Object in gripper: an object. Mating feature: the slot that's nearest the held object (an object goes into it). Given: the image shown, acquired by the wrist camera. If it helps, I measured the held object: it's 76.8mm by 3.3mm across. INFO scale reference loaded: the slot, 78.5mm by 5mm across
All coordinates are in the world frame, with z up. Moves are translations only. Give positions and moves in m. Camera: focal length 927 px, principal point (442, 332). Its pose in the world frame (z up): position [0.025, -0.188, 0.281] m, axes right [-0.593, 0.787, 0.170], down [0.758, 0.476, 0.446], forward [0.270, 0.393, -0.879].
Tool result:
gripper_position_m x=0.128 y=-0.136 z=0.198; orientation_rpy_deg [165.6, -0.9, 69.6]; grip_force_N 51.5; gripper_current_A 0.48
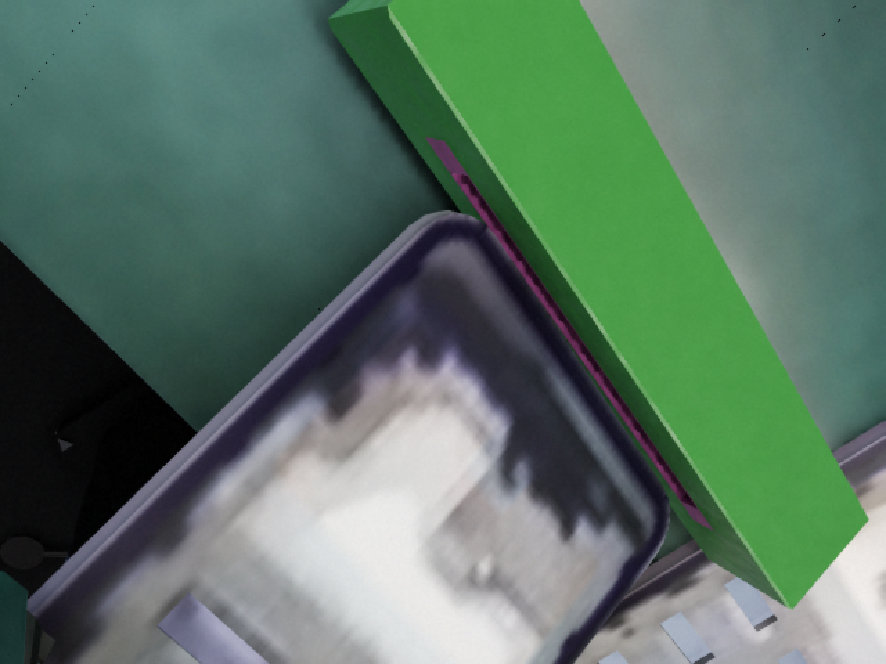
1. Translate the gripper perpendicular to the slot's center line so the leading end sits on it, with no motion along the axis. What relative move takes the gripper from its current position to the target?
x=0.000 y=0.000 z=0.000
